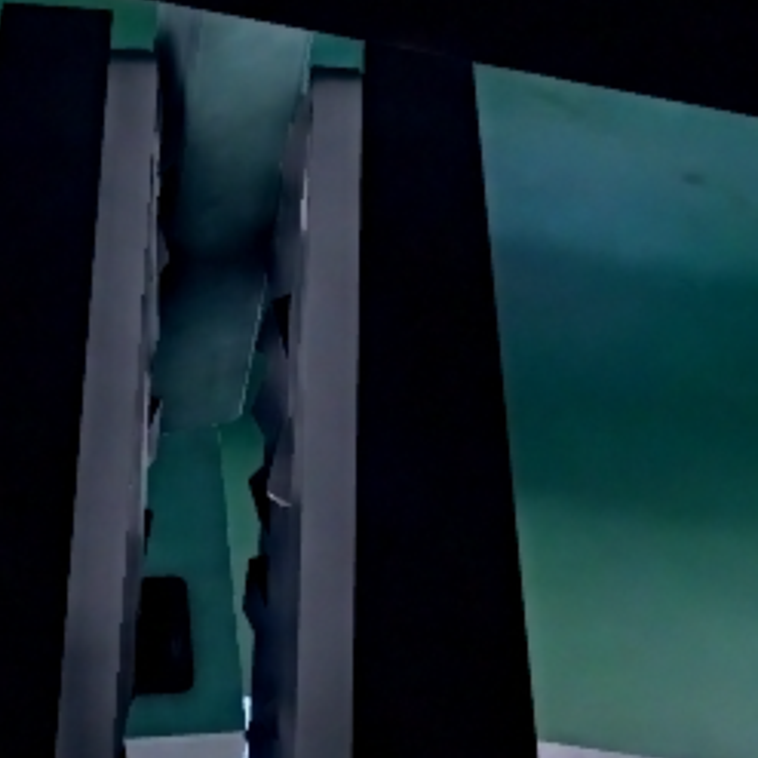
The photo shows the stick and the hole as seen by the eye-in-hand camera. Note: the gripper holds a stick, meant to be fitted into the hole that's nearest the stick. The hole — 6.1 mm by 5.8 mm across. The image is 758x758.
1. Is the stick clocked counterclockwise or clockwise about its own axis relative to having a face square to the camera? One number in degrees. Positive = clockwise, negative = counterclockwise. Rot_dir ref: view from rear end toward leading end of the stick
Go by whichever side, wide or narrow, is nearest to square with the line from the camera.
-20
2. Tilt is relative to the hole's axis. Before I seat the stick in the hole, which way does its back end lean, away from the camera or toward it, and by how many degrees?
Toward the camera, by 4 degrees.
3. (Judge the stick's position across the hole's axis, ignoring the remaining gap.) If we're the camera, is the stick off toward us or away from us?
toward us
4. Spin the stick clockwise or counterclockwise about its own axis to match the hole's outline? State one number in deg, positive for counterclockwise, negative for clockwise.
-9
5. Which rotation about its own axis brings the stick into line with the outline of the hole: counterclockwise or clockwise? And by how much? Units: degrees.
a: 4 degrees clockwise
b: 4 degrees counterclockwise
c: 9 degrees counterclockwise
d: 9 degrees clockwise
d
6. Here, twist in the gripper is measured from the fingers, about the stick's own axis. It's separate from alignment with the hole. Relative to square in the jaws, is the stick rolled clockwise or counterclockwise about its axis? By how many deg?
Counterclockwise, 15 degrees
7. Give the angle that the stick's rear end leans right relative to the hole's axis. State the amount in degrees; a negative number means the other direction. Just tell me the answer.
1
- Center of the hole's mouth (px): (130, 635)
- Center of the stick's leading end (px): (181, 384)
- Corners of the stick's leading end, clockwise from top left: (120, 346), (218, 329), (243, 422), (143, 441)
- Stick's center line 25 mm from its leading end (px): (224, 86)
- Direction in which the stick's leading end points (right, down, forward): [-0.12, 0.64, 0.76]
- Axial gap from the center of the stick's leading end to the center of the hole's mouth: 27.7 mm
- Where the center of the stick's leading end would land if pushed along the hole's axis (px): (156, 647)
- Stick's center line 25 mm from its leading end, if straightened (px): (213, 52)
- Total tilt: 4 degrees
